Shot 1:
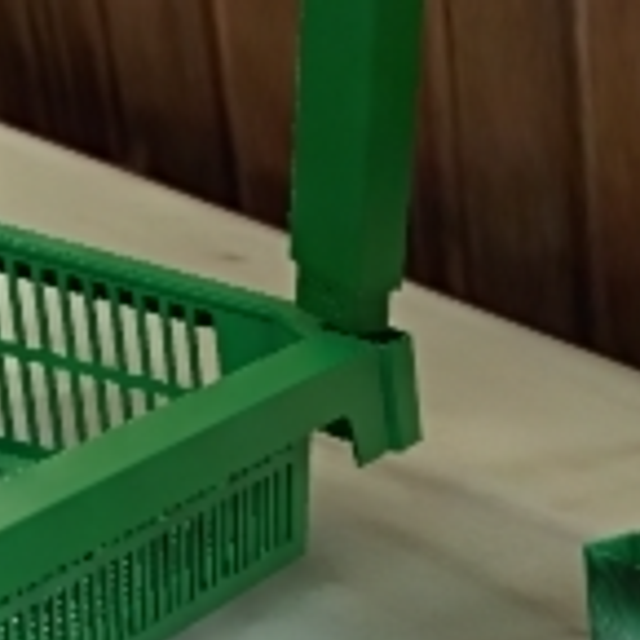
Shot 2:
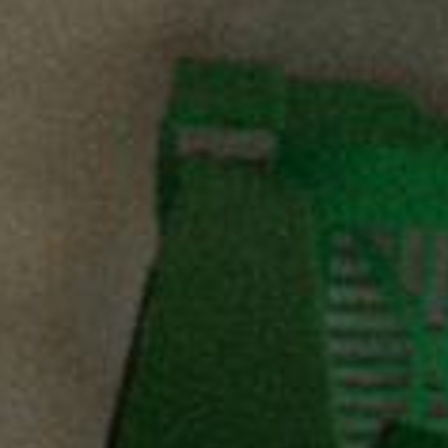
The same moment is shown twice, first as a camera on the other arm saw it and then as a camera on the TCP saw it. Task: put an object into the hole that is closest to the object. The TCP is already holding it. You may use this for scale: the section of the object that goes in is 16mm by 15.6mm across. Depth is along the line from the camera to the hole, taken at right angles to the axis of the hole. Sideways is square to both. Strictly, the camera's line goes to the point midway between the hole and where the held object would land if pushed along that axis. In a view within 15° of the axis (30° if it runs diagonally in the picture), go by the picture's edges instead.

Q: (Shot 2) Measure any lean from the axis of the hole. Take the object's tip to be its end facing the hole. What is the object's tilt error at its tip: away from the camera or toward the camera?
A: The tip is off by 11° away from the camera.

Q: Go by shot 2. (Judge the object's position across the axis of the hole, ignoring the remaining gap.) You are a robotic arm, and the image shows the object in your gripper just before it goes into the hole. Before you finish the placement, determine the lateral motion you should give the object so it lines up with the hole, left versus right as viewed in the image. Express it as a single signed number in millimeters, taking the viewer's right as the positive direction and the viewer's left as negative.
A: -2.1 mm

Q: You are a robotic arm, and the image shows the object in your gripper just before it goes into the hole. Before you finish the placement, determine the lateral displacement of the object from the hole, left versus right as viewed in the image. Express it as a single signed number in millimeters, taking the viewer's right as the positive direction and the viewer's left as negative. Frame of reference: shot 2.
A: +2.1 mm

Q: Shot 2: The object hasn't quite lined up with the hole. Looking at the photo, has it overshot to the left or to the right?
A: It has overshot to the right.

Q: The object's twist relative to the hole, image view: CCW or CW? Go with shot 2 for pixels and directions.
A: CW

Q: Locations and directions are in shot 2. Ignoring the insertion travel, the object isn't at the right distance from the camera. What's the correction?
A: Bring it closer to the camera.
